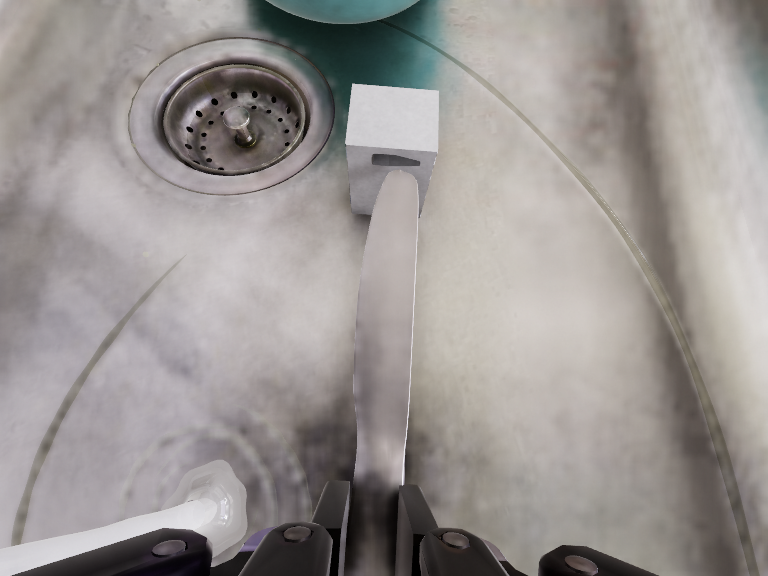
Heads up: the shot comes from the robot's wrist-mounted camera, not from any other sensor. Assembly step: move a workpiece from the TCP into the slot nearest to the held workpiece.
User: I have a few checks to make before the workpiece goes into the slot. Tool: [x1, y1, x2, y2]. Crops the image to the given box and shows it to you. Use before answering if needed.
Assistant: [310, 130, 510, 330]
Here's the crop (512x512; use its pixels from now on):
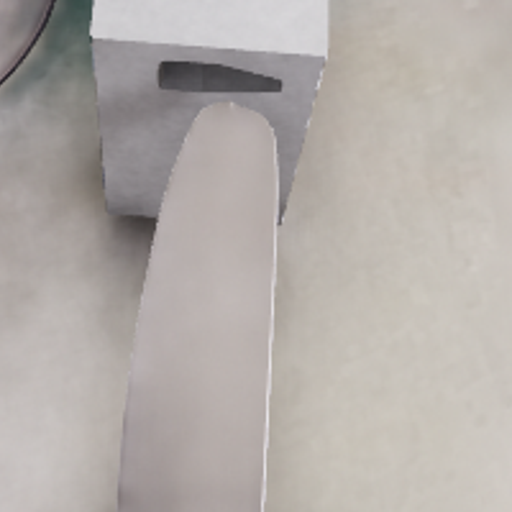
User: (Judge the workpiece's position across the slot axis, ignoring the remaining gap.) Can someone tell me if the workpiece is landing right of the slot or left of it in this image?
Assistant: It's landing right of it.
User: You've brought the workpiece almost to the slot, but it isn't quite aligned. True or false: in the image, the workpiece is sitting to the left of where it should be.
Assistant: False
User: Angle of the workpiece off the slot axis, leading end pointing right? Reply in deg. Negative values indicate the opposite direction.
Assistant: 1
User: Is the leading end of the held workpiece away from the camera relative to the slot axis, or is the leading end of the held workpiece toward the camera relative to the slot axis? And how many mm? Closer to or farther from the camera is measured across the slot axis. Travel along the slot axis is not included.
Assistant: 4.4 mm toward
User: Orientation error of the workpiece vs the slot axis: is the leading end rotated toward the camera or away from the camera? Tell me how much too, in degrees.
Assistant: 0°
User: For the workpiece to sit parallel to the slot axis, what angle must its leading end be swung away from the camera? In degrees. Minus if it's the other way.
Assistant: 0
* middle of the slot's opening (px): (220, 79)
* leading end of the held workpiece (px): (232, 102)
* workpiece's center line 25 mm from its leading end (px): (221, 252)
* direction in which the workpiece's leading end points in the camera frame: [0.07, -0.94, 0.32]
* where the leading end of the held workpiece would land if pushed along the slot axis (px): (234, 61)
